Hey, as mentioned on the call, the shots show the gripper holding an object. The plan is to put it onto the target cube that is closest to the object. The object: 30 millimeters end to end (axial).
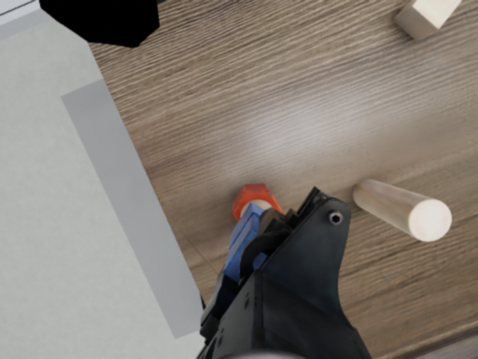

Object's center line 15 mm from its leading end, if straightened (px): [261, 255]
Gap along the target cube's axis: 3.1 mm
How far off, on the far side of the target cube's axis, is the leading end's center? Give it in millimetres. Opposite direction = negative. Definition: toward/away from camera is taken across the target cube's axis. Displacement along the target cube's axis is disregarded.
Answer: 1.5
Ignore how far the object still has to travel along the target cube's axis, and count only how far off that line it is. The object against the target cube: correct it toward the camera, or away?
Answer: toward the camera
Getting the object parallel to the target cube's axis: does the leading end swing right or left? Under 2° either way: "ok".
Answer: Left
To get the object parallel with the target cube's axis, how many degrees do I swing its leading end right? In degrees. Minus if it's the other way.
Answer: -4
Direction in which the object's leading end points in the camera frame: [0.07, -0.12, 0.99]
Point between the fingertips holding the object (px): [259, 250]
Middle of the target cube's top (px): [259, 241]
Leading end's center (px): [259, 246]
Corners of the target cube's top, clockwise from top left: [253, 210], [291, 233], [265, 272], [228, 250]
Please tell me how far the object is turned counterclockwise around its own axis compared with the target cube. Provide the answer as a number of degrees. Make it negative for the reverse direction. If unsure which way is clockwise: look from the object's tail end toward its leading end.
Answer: 0
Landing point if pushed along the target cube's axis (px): [259, 244]
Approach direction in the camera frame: [-0.01, -0.13, 0.99]
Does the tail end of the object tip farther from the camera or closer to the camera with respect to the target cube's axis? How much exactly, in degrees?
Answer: 2° closer
